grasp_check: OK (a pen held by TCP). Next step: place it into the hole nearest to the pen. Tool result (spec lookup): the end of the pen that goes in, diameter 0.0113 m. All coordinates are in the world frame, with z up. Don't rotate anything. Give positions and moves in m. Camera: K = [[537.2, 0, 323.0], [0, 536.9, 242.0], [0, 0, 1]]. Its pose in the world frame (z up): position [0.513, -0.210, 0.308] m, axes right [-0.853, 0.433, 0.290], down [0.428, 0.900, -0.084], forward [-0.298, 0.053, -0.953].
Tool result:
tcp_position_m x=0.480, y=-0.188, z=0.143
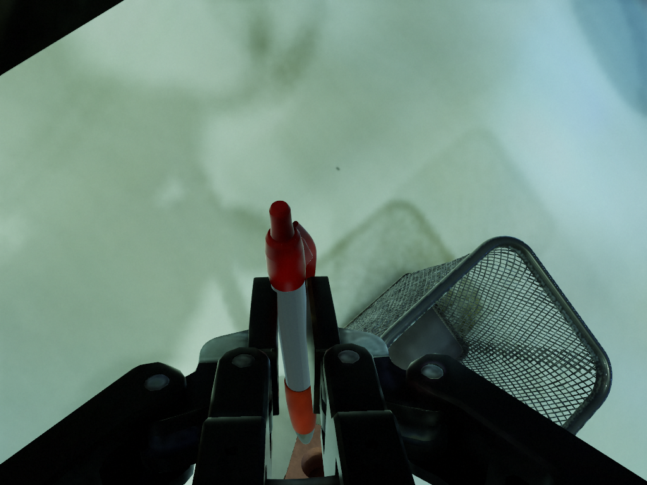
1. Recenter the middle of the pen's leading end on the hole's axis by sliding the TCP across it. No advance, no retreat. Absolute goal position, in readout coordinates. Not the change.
x=0.478, y=-0.185, z=0.145
